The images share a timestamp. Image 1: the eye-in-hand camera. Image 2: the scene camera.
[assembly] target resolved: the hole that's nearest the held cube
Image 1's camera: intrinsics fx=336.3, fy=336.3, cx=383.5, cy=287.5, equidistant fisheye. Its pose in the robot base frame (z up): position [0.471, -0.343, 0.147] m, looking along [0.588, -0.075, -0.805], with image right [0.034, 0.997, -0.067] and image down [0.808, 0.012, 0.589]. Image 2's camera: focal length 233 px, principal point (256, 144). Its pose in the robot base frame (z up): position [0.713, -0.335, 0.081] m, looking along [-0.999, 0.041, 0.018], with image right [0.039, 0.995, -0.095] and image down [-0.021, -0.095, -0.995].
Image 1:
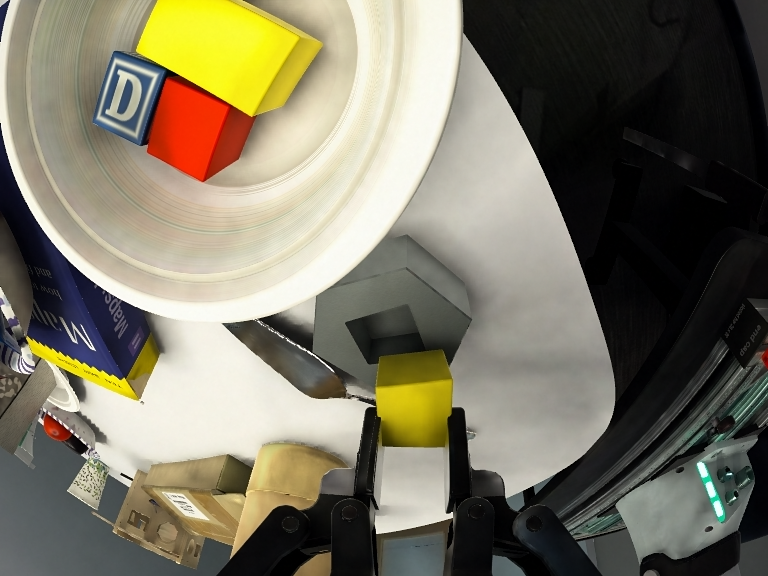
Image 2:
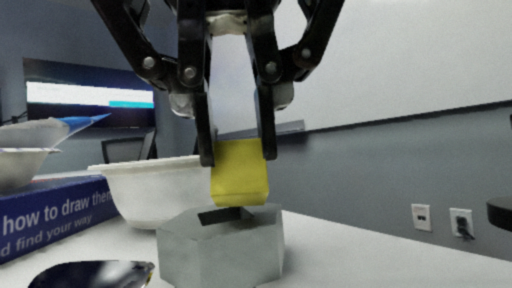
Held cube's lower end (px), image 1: (411, 382)
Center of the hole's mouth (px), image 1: (387, 338)
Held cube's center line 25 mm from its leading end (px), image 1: (414, 412)
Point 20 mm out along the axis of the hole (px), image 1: (384, 374)
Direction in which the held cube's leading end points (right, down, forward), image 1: [0.04, -0.20, 0.98]
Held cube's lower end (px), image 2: (240, 201)
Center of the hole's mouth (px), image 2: (224, 214)
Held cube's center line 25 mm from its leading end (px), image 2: (238, 156)
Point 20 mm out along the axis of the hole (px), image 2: (220, 180)
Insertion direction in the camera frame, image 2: [0.10, 1.00, -0.02]
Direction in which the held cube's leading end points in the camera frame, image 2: [0.06, 0.90, -0.43]
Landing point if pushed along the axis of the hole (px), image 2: (242, 221)
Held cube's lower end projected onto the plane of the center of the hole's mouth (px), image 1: (412, 364)
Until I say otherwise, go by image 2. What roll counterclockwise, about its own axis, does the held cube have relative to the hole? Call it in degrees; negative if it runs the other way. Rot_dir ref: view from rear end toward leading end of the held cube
-15.5
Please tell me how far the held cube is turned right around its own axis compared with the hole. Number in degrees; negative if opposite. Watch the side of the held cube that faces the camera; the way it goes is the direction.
-15.5
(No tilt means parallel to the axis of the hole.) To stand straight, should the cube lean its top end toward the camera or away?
toward
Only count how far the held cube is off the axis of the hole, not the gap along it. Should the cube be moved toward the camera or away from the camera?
away from the camera
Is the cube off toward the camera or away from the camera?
toward the camera
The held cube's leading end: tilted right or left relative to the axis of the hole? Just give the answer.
Left
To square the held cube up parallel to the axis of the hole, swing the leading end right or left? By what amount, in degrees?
Right, 4.3 deg
